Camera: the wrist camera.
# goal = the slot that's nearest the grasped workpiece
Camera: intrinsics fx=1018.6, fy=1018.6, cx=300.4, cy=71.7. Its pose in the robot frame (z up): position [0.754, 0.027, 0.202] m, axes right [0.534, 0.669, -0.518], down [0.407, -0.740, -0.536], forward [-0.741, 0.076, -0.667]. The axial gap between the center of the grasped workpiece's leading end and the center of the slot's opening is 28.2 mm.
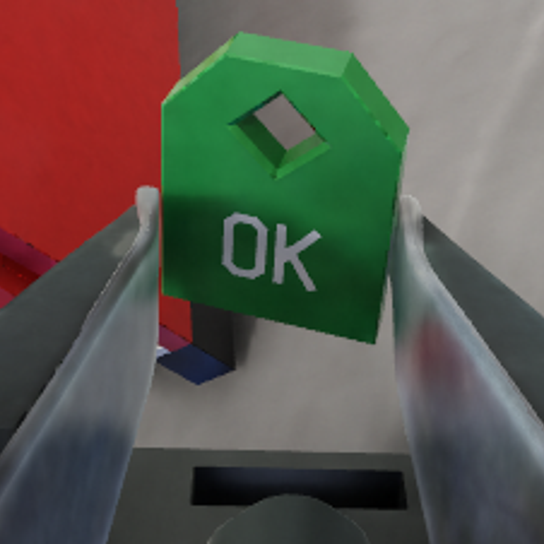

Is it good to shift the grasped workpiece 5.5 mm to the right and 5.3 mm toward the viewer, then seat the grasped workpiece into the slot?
No. Tilt the grasped workpiece's tail end 4.6° away from the viewer, pivoting on its leading end. Roll it 15.9° anticlockwise, as seen from its tail end. Then make that move, and guide it straight in.

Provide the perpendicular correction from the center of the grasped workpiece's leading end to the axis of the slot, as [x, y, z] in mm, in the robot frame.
[7.5, 1.2, -1.0]

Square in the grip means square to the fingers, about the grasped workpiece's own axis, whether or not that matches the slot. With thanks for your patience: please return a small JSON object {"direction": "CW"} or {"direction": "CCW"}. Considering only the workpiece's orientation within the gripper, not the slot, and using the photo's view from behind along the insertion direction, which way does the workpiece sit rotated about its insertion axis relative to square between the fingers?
{"direction": "CW"}

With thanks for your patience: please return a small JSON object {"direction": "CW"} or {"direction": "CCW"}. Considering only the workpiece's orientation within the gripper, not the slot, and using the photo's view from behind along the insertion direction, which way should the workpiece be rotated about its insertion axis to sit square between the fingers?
{"direction": "CCW"}

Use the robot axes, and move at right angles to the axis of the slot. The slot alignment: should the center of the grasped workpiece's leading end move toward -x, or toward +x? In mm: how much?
+x, 7.5 mm

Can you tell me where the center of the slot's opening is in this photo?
(298, 487)

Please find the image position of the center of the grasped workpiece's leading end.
(272, 306)

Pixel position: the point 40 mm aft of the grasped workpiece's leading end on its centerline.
(289, 52)

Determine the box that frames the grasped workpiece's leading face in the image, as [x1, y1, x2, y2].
[161, 268, 383, 346]

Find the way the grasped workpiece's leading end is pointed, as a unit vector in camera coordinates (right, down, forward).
[-0.06, 0.86, 0.51]

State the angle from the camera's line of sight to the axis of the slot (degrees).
42.0°

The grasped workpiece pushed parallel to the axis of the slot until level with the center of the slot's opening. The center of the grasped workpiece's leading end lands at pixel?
(263, 456)
